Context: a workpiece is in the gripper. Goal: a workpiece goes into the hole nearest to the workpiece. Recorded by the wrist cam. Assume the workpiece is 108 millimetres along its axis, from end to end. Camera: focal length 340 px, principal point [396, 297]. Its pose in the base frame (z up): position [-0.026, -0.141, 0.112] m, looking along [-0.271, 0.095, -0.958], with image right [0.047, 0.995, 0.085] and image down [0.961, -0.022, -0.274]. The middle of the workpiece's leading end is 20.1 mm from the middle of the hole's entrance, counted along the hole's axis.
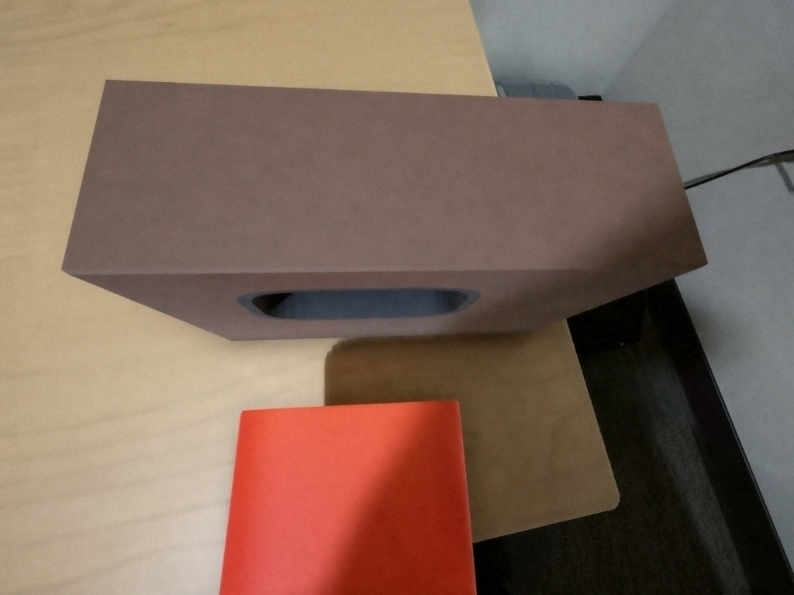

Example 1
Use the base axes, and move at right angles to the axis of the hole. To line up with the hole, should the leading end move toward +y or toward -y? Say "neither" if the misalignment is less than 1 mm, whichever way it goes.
+y

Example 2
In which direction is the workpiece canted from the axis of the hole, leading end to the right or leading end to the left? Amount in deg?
right, 1°

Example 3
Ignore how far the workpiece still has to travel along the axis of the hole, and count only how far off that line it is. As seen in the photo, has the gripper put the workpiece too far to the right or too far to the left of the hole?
It has put it too far to the left.

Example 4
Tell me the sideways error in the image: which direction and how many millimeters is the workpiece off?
Left, 2.3 mm

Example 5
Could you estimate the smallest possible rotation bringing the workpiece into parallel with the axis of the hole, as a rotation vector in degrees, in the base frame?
[0, 5, 1]

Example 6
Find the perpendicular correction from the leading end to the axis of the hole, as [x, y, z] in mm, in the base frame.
[0.0, 2.3, 1.2]

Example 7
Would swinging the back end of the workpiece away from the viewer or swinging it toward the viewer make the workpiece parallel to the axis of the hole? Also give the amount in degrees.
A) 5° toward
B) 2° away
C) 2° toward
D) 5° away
D

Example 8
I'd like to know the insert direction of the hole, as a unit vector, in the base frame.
[-1.00, 0.00, 0.00]
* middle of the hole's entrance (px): [363, 306]
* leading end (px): [353, 405]
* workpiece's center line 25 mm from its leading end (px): [352, 555]
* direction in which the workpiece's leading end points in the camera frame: [-0.04, -0.94, 0.35]
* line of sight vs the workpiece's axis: 87°
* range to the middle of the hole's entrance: 7.3 cm
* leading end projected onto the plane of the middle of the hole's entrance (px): [352, 308]
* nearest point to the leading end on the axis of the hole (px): [365, 405]
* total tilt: 5°
